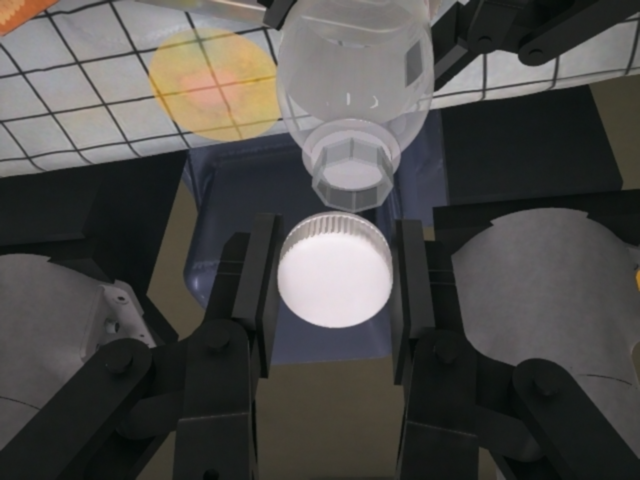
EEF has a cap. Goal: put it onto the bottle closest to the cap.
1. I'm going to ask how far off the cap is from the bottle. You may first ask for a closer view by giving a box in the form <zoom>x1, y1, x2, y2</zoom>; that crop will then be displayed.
<zoom>220, 60, 490, 330</zoom>
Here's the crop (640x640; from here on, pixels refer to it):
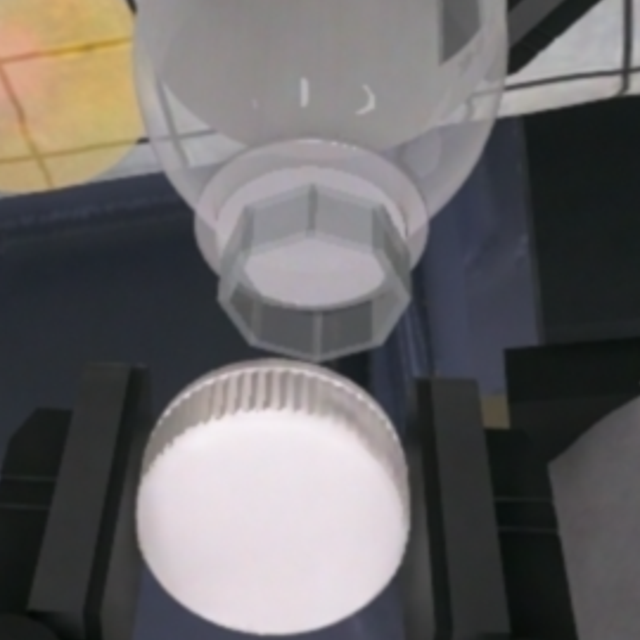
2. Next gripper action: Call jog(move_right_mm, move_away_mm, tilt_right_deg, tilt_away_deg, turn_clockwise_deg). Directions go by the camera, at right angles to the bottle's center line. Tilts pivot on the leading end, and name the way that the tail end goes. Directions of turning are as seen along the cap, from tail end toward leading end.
jog(3.7, 1.8, 0, 21, 0)
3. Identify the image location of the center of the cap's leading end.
(274, 471)
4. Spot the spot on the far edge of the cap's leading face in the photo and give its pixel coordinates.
(270, 574)
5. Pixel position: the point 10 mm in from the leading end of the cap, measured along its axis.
(271, 521)
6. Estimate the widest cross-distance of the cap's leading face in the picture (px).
259 px
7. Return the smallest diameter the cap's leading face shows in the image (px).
217 px
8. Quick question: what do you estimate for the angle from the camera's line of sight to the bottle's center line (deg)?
46 degrees
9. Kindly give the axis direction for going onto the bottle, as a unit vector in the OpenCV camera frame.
[0.07, -0.79, 0.62]
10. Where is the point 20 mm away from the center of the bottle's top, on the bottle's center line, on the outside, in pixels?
(309, 422)
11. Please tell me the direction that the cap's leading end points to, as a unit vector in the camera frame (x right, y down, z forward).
[0.06, -0.51, 0.86]
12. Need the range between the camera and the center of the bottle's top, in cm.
17.5 cm
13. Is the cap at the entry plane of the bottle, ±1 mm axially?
No
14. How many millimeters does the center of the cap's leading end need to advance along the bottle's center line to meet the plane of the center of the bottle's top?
29 mm
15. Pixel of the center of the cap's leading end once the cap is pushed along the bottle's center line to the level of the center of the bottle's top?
(285, 287)
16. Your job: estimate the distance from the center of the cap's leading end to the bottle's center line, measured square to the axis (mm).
4 mm
